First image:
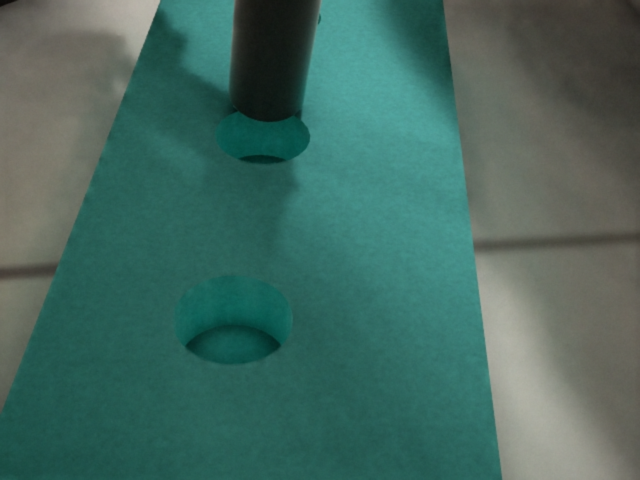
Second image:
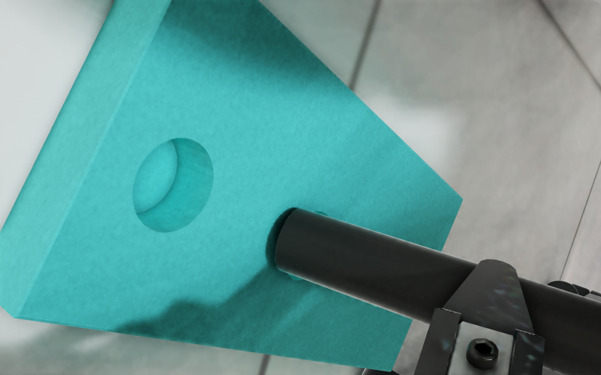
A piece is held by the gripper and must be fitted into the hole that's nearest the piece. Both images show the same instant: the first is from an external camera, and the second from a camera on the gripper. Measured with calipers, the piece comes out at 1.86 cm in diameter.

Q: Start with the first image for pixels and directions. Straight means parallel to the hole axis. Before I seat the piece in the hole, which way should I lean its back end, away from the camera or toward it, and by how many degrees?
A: Away from the camera, by 14 degrees.
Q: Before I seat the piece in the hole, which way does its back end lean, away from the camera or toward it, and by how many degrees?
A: Toward the camera, by 14 degrees.
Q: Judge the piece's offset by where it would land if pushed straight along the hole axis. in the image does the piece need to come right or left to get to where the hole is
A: left
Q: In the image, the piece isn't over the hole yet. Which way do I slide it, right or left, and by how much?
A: Left, 0.6 mm
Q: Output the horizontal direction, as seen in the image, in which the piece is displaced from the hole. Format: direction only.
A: right
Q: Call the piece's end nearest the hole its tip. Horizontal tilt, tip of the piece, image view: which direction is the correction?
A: Right
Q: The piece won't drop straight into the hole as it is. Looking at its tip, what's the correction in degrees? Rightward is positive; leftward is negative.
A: +4°
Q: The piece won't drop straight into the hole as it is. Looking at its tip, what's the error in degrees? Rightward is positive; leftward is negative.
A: -4°
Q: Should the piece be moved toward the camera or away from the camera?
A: toward the camera
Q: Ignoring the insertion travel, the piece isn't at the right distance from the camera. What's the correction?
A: Bring it closer to the camera.
